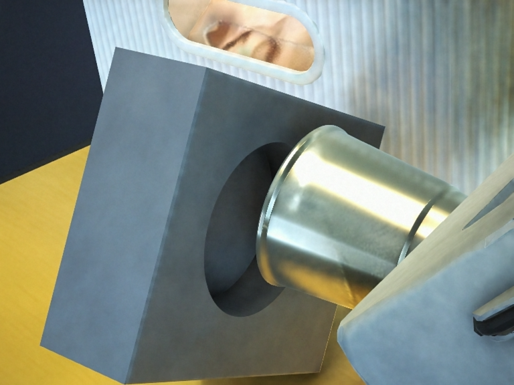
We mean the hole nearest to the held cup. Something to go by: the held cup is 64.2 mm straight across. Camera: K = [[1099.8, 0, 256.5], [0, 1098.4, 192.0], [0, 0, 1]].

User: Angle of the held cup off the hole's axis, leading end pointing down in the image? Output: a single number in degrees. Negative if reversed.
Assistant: -5.0

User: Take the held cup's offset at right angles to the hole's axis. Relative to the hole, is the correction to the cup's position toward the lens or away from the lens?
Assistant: Toward the lens

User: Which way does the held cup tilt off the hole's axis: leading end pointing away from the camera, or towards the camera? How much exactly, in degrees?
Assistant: towards, 5.6 degrees

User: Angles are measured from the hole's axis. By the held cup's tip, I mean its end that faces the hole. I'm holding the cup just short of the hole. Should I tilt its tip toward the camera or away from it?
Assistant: Away from the camera.
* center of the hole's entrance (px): (262, 230)
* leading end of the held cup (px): (304, 205)
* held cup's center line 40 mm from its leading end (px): (397, 243)
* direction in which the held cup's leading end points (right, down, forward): [-0.81, -0.34, 0.48]
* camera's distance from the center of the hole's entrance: 41.5 cm
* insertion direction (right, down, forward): [-0.79, -0.24, 0.56]
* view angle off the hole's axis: 56.5 degrees
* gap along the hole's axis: 11.1 mm
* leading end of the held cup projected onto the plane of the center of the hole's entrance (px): (280, 198)
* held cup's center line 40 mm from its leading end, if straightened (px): (396, 233)
